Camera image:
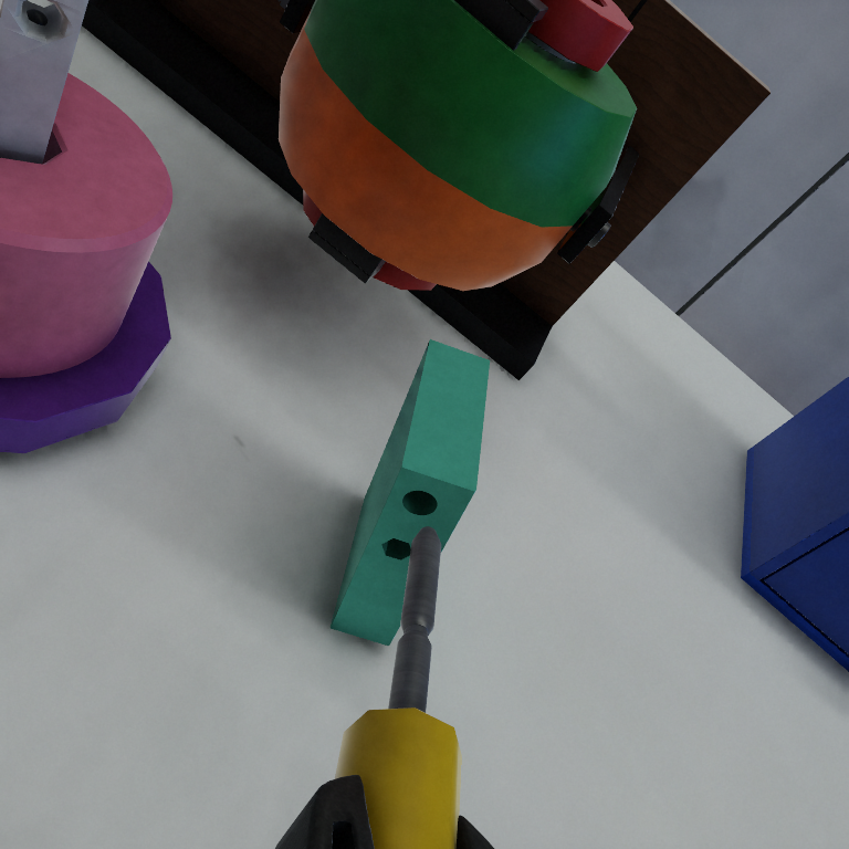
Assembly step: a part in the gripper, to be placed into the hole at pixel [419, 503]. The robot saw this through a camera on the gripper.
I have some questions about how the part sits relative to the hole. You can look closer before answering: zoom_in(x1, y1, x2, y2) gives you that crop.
zoom_in(240, 330, 570, 660)
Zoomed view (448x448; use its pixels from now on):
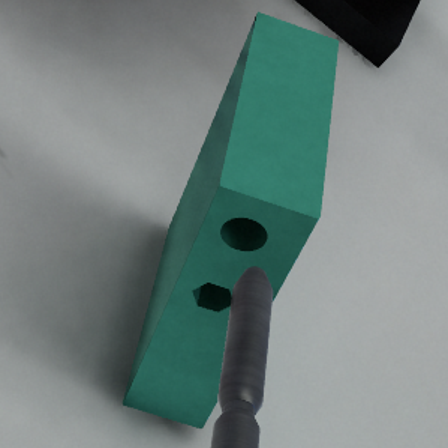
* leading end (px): (255, 273)
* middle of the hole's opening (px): (243, 234)
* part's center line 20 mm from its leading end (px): (243, 373)
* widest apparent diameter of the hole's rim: 48 px
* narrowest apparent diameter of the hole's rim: 33 px
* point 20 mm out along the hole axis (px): (226, 327)
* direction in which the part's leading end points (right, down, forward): [0.08, -0.55, 0.83]
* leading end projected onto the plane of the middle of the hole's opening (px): (267, 197)
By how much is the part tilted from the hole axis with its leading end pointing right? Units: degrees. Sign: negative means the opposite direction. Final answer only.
-2
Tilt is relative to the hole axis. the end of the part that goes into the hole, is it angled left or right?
left
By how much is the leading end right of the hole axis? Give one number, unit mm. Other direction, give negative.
2.9
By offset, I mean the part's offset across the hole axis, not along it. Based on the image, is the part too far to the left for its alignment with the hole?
No
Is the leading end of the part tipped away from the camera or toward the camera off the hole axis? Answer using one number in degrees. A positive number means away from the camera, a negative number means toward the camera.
6
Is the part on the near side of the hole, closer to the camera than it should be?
Yes
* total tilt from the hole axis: 7°
